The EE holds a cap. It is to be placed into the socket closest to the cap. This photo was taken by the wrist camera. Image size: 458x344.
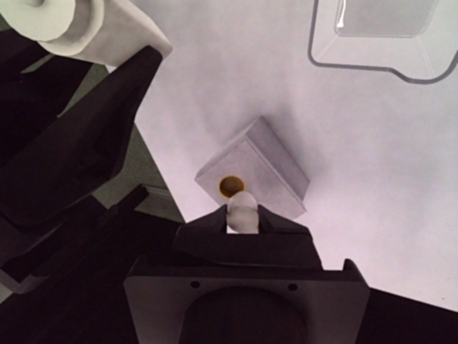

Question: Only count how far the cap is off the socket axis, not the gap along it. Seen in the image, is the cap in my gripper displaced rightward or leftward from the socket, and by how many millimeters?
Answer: Rightward, 11.1 mm
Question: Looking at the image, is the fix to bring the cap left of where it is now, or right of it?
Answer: The fix is to bring it left.
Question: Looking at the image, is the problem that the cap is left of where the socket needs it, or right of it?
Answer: It's right of it.
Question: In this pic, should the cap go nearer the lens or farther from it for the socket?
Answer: Nearer
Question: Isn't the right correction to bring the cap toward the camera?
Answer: Yes
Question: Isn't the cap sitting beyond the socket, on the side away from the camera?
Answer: Yes
